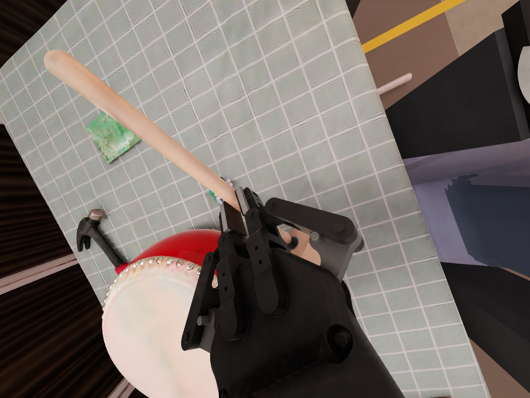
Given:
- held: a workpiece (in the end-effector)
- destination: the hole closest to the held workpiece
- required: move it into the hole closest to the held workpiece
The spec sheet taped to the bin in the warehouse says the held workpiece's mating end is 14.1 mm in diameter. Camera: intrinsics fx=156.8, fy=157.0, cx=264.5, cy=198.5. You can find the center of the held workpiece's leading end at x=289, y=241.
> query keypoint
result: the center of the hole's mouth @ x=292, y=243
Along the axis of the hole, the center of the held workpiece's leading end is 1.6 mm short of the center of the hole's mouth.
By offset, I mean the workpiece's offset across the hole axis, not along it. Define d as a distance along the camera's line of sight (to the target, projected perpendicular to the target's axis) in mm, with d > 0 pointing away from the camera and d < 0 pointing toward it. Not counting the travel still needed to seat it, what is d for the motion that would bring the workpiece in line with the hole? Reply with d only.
-4.0

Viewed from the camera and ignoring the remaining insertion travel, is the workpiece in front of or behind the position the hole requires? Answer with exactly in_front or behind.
behind

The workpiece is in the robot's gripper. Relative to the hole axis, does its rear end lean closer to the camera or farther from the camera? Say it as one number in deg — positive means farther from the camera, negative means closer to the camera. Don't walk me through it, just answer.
0
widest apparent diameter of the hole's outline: 13 px
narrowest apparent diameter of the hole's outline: 9 px
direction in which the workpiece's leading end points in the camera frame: [0.66, 0.58, 0.48]
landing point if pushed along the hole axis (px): x=290, y=241
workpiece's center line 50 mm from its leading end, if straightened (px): x=264, y=222
